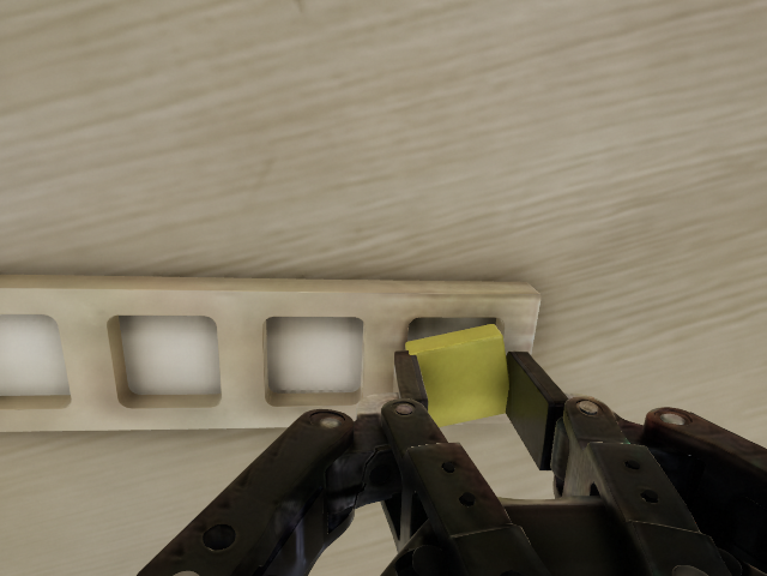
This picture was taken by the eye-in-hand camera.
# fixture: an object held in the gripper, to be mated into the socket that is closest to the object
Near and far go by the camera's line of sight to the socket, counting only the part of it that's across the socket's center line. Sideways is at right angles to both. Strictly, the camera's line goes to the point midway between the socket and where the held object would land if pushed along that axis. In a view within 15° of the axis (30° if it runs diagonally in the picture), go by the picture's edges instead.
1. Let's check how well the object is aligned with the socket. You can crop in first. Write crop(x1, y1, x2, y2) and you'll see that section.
crop(360, 260, 550, 450)
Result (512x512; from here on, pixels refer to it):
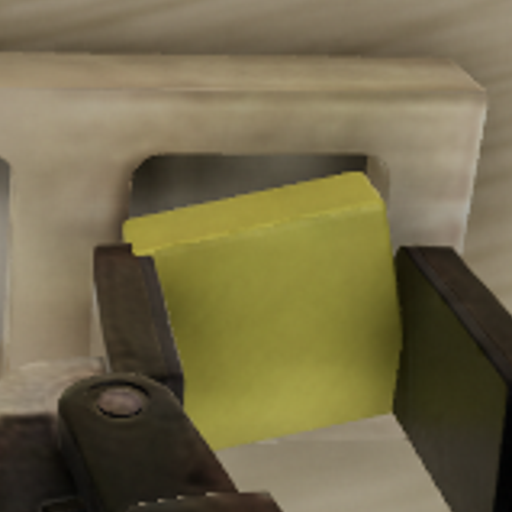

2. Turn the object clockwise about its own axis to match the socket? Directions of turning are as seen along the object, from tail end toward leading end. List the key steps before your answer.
Across its leading end, its midline runs from (140, 320) to (376, 269)
Matched to the socket, that would run from (138, 292) to (376, 296)
So it's rolled about 14° counterclockwise
=> yes

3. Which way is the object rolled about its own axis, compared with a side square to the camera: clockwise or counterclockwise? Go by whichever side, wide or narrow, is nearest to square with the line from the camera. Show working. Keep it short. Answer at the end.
Across its leading end, its midline runs from (140, 320) to (376, 269)
Square to the camera, that would run from (147, 341) to (370, 247)
So it's rolled about 12° clockwise
=> clockwise

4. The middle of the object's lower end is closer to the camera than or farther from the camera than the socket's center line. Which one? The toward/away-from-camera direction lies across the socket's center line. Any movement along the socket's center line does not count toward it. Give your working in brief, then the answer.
Leading end at (258, 294), socket at (251, 275)
Gap along the axis ≈ 7.6 mm
Pushed straight in, it lands at (245, 267)
Its miss has a component of 10.1 px closer to the camera
Scale that way ≈ 6.4 px/mm
Offset = 10.1 / 6.4 = 1.6 mm
=> closer

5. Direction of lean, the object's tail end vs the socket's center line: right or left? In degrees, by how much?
left, 1 degree

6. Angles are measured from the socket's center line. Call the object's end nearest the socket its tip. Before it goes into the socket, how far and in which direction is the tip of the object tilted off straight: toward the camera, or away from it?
3° away from the camera

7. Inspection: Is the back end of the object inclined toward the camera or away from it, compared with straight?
The back end is inclined 3° toward the camera.

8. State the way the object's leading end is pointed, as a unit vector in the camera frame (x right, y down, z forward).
[-0.06, -0.30, 0.95]

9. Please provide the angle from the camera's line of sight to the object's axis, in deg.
29 degrees

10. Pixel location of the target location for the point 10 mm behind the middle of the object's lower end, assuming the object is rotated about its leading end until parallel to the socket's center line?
(277, 334)
